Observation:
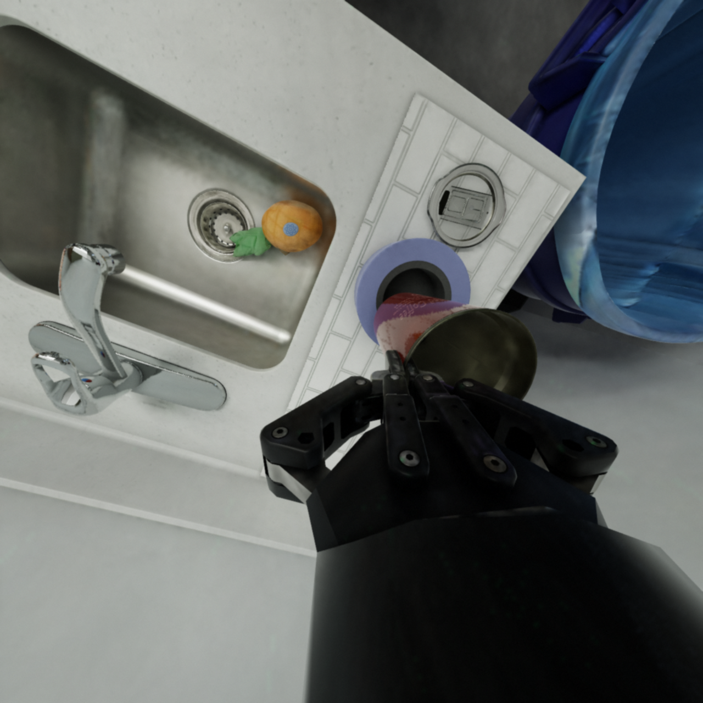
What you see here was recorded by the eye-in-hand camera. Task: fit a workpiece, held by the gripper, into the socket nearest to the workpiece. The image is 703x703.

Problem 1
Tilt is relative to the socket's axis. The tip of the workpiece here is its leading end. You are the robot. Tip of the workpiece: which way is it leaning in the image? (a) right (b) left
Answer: b
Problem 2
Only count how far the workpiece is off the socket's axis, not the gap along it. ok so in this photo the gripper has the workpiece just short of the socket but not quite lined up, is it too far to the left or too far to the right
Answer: too far to the left
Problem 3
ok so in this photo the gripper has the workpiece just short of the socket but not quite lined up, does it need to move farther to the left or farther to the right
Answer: farther to the right
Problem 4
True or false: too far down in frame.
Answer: True
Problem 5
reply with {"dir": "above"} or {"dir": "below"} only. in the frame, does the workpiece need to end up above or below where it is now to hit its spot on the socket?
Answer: {"dir": "above"}
